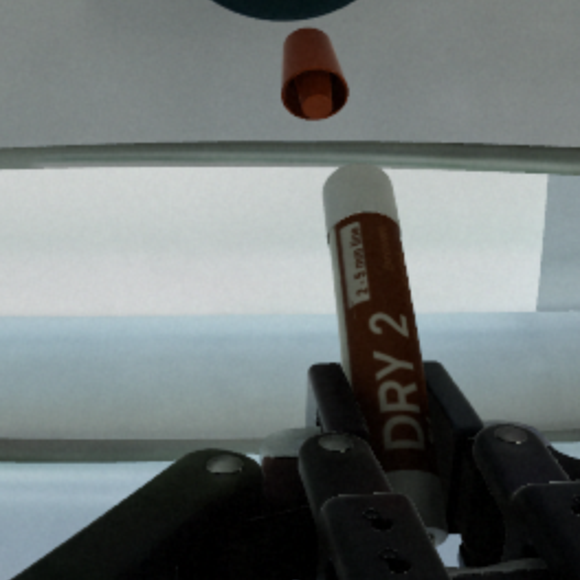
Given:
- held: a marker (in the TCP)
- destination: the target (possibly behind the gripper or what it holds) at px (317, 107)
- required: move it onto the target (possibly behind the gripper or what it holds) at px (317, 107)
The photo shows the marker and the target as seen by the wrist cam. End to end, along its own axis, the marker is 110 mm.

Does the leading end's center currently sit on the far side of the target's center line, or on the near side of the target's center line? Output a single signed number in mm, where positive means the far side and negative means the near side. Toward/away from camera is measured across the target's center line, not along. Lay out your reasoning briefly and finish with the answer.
Leading end at x=356, y=187, target at x=317, y=107
Gap along the axis ≈ 28.5 mm
Pushed straight on, it lands at x=342, y=113
Its miss has a component of 10.6 px to the far side
Scale that way ≈ 2.79 px/mm
Offset = 10.6 / 2.79 = 3.8 mm
Final answer: 3.8
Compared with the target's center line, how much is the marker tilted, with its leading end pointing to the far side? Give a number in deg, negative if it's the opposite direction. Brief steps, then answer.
If it were straight, the marker would be seen about 46° from end-on
It's seen about 45° from end-on
Its back end leans 46 - 45 = 1° to the near side, so its leading end points to the far side
Final answer: 1
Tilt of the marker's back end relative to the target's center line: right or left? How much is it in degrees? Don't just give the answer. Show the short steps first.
Leading end at x=356, y=187
50 mm back along its center line: x=382, y=356
If it were straight, that would be at x=386, y=357
The difference has a component of 3.4 px left
At about 4.76 px/mm, that's 3.4 / 4.76 = 0.7 mm
Its back end leans asin(0.7 / 50) = 1° that way, so its leading end points right
Final answer: left, 1 deg
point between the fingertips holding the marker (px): x=371, y=405
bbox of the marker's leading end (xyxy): [321, 161, 391, 211]
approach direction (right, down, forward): [-0.02, -0.79, 0.61]
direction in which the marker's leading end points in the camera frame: [0.00, -0.79, 0.61]
